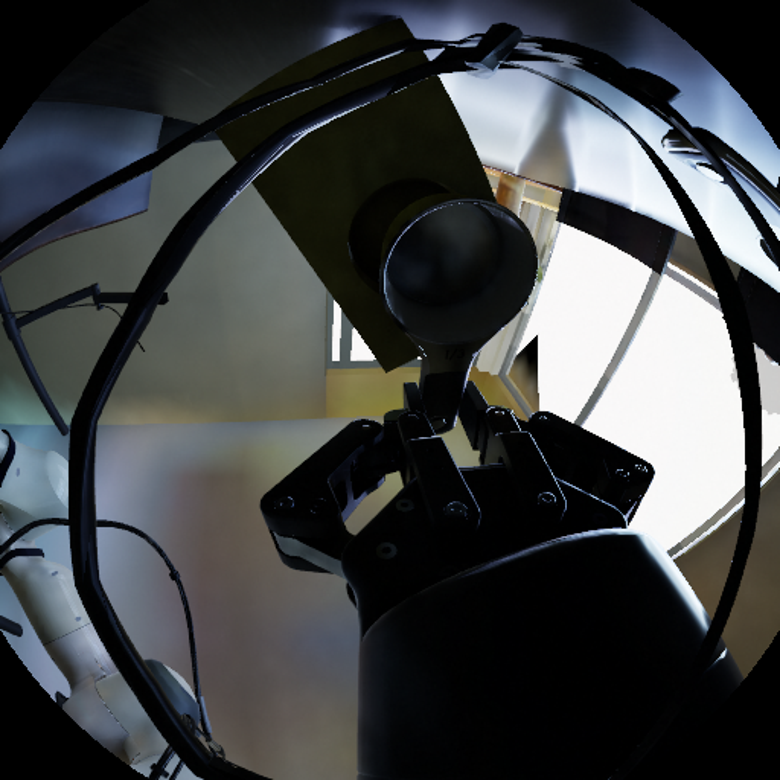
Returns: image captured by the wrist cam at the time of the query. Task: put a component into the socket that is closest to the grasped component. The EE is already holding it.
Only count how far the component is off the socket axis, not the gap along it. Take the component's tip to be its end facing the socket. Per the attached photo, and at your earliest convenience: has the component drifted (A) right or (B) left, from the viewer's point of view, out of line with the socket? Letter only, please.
A

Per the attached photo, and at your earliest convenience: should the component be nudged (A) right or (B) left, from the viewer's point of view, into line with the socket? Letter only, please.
B

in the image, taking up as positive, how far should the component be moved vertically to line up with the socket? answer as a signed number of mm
+2 mm

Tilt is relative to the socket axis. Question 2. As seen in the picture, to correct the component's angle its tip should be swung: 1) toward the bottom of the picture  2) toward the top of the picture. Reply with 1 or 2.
1

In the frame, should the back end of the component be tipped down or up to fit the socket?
up
